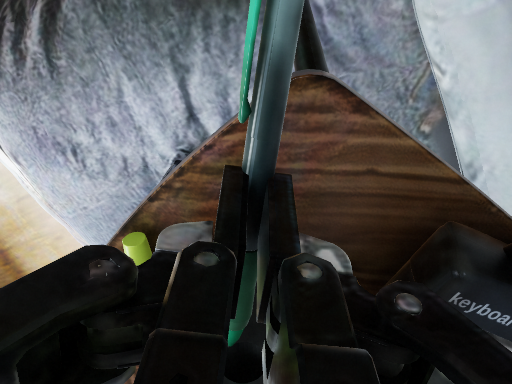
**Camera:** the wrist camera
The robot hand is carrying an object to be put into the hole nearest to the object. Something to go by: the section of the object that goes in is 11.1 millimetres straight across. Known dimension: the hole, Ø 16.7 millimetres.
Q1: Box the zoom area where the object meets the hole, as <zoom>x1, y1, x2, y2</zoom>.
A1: <zoom>180, 254, 310, 384</zoom>
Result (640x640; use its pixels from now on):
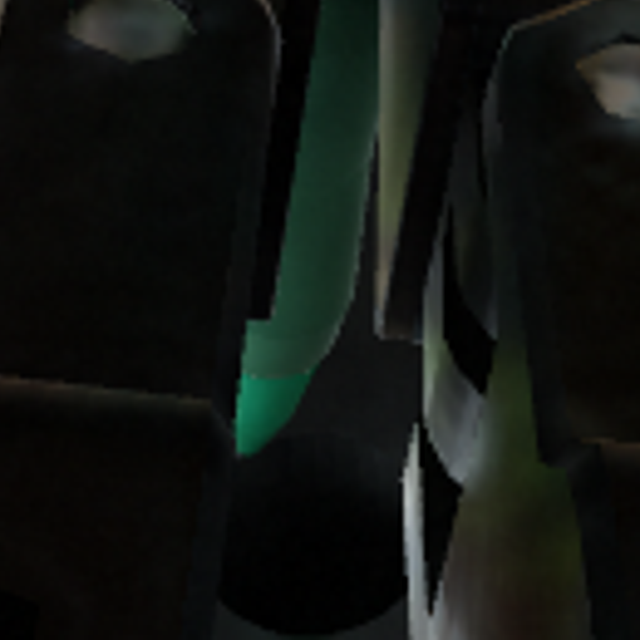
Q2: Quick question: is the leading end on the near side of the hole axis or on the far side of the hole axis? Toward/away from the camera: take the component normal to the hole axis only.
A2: Far side
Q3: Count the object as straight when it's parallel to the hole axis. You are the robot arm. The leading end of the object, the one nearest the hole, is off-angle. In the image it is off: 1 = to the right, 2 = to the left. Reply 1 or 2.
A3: 2
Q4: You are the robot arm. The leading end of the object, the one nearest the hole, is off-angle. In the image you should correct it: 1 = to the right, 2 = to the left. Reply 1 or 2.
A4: 1
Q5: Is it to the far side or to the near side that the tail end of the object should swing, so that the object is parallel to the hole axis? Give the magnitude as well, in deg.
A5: 1 degree to the near side
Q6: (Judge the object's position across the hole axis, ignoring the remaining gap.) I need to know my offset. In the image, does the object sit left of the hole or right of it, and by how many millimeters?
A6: Left of it, 4.2 mm
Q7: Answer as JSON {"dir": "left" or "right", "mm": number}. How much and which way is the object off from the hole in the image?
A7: {"dir": "left", "mm": 4.2}
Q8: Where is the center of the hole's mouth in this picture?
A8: (312, 530)
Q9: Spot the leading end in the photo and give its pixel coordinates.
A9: (247, 445)
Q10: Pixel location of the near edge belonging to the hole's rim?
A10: (321, 636)
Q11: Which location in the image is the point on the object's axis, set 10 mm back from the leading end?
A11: (262, 348)
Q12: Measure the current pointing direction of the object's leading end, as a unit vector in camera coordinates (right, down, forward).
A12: [-0.14, 0.85, 0.51]
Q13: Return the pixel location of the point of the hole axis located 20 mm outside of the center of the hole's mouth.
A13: (301, 338)
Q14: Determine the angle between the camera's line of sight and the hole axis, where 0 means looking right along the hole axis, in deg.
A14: 37
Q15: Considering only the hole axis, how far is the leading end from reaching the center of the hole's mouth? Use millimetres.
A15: 2.4 mm
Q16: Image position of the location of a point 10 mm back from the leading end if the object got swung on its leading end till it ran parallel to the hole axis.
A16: (239, 351)
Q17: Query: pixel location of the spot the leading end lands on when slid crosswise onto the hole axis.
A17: (311, 508)
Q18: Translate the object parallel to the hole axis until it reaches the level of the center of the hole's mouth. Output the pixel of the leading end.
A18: (248, 466)
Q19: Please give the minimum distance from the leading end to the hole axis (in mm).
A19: 7.3
